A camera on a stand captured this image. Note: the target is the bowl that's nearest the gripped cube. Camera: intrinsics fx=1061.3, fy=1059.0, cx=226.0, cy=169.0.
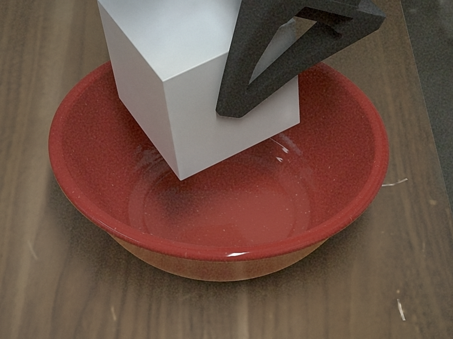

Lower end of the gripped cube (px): (207, 110)
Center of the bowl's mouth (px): (219, 134)
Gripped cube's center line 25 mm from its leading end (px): (202, 73)
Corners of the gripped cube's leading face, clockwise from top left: (118, 97), (231, 46), (300, 123), (180, 181)
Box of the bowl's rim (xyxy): [64, 42, 375, 246]
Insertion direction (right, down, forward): [0.00, 0.74, 0.68]
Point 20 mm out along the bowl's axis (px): (219, 102)
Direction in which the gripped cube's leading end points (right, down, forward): [0.08, 0.65, 0.76]
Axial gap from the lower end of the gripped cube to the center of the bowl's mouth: 6.9 mm
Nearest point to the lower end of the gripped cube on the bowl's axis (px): (219, 123)
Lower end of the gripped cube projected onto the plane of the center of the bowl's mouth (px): (207, 121)
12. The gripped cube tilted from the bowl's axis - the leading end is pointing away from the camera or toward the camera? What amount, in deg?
Away, 7°
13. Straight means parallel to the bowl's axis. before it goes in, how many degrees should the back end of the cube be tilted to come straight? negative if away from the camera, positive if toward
-7°
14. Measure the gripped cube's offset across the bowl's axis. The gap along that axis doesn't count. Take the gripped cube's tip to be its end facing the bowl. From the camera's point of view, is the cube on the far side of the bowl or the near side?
The far side
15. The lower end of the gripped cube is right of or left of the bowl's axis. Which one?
Left
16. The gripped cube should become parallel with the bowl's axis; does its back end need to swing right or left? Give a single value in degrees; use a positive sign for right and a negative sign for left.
5
